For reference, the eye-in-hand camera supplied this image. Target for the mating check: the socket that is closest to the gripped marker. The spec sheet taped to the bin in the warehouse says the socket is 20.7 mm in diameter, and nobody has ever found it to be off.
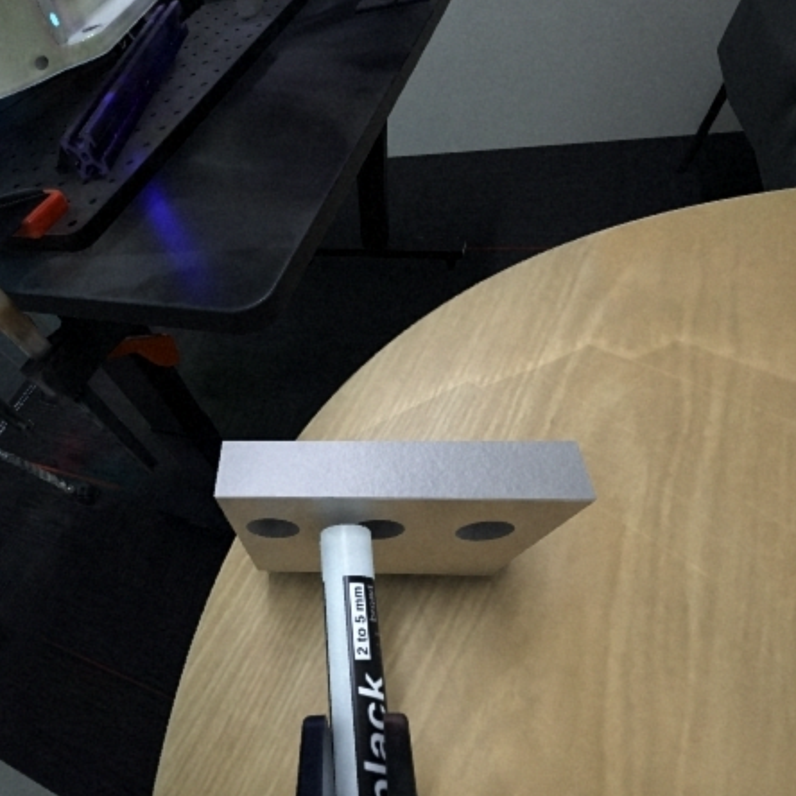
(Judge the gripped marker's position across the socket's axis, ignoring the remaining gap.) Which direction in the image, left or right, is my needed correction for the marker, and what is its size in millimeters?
Right, 11.8 mm

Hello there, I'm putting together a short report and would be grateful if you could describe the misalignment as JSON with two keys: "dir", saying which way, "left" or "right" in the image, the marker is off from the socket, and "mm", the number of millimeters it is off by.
{"dir": "left", "mm": 11.8}

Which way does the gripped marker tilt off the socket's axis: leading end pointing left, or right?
Left

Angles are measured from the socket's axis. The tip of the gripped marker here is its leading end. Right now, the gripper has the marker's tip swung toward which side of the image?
Left

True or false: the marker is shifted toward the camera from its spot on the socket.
True

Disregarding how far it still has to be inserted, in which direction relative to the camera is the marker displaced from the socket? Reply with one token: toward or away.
toward
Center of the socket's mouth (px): (376, 530)
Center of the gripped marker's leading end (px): (344, 533)
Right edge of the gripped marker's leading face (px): (370, 531)
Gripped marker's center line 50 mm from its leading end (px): (356, 688)
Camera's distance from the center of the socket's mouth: 15.4 cm

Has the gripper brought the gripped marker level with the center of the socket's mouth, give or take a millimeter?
No
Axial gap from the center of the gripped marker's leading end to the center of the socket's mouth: 3.7 mm
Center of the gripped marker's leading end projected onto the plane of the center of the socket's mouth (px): (344, 523)
